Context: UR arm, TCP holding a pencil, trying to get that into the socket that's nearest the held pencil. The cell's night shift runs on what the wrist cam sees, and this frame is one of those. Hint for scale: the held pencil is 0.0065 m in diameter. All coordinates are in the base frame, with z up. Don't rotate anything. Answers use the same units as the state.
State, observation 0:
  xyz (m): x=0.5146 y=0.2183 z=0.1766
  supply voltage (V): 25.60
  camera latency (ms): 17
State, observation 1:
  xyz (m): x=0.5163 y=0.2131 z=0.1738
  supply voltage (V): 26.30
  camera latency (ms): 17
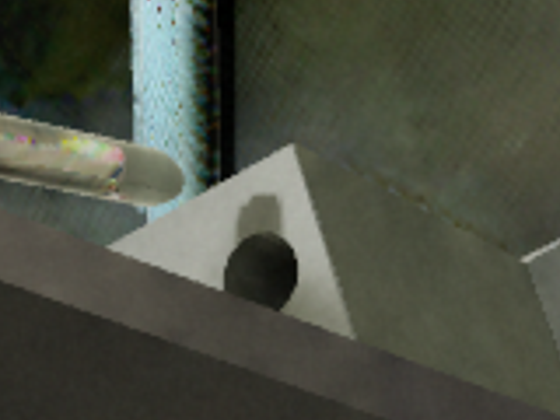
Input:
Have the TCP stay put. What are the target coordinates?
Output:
x=0.5163 y=0.2131 z=0.1738
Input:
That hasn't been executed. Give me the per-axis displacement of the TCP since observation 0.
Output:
x=0.0017 y=-0.0052 z=-0.0028
